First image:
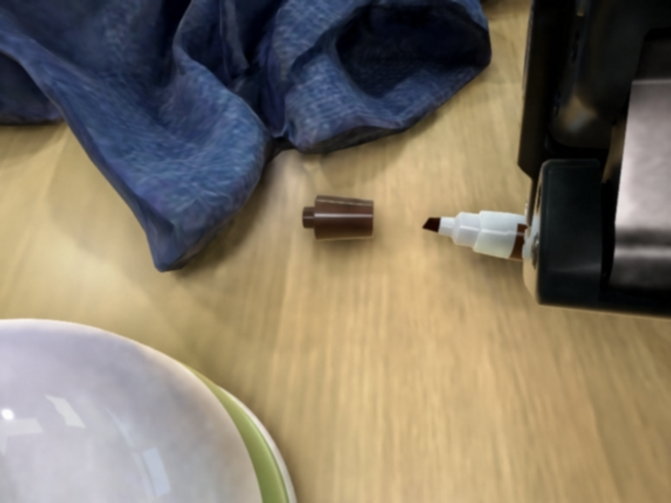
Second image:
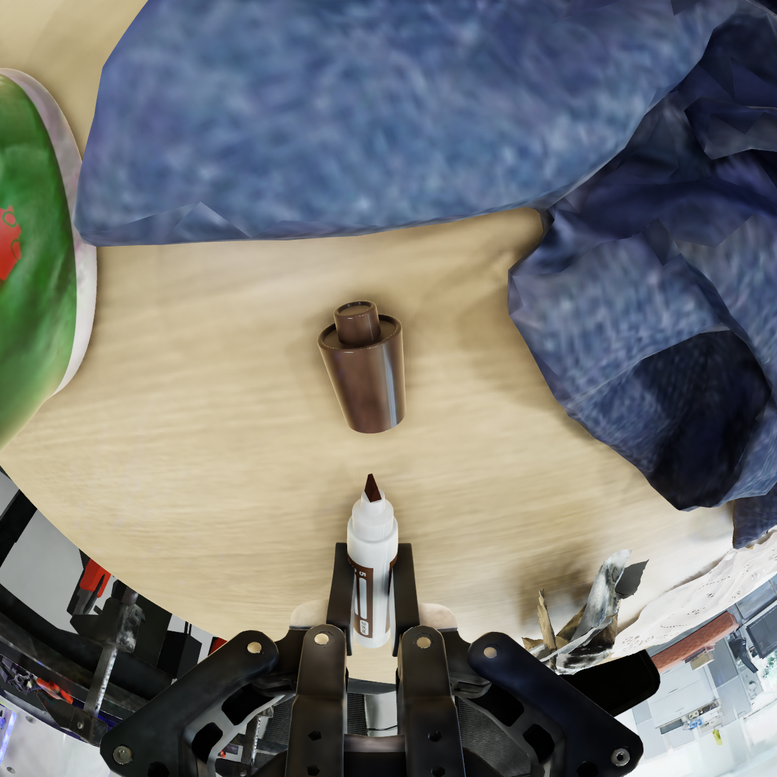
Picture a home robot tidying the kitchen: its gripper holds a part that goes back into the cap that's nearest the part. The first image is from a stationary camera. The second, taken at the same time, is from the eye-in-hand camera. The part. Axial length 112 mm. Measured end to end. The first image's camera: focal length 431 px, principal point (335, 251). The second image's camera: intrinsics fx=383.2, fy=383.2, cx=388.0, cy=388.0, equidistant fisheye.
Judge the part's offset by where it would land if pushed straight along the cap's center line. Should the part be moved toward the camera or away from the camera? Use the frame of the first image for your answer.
away from the camera
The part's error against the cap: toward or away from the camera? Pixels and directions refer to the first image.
Toward
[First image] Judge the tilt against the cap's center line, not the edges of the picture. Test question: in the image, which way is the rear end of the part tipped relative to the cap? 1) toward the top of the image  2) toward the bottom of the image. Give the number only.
2
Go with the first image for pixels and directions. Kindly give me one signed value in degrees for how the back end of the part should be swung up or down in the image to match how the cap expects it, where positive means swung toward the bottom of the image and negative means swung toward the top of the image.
-8°
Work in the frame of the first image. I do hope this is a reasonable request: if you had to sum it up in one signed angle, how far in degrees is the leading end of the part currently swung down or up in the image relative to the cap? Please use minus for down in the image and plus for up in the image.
+8°
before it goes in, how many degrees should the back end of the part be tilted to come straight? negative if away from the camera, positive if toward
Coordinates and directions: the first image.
-7°
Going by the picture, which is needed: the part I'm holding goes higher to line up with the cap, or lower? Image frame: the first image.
higher
